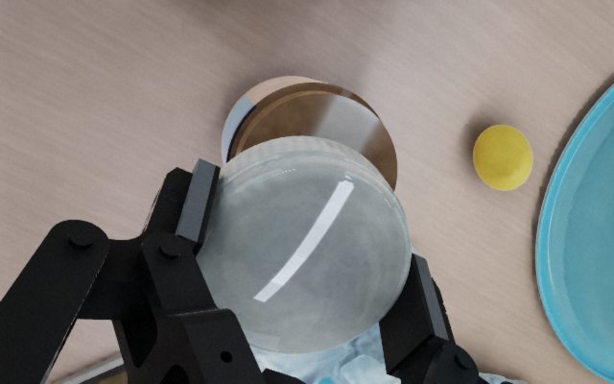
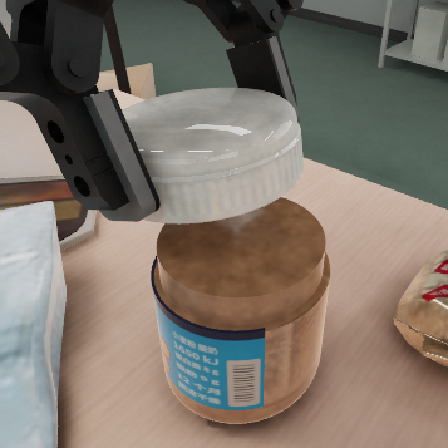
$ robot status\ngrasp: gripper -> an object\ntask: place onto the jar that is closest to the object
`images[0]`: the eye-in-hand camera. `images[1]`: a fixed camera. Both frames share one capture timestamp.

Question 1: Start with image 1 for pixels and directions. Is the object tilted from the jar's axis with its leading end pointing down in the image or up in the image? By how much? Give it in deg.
7.8 degrees up
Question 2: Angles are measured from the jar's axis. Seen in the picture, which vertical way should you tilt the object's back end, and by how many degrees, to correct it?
Up, 7.8°
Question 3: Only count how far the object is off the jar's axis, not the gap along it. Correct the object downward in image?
No
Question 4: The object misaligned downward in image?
Yes
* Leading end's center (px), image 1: x=297, y=233
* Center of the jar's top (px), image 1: x=319, y=177
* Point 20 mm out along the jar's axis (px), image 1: x=332, y=191
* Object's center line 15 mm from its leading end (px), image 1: x=302, y=255
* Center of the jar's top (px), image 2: x=243, y=237
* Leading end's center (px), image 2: x=210, y=173
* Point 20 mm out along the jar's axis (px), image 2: x=243, y=192
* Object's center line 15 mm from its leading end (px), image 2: x=204, y=136
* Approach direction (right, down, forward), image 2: [-0.10, 0.84, 0.53]
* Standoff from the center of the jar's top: 19 mm
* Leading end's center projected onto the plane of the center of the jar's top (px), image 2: x=212, y=214
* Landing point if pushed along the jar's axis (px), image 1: x=288, y=216
